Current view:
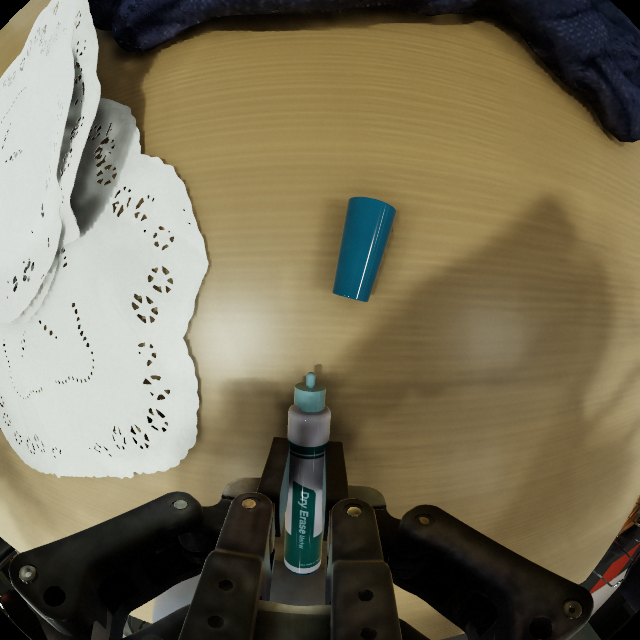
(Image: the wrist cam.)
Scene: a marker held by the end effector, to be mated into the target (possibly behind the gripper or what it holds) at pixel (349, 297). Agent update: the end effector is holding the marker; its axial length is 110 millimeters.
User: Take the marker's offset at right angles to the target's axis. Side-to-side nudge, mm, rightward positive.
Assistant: 6.9 mm

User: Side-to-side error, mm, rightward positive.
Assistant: -6.9 mm

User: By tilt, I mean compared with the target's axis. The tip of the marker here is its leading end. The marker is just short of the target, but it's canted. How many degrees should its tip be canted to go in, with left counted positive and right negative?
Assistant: -11°

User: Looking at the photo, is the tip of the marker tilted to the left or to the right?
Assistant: To the left.
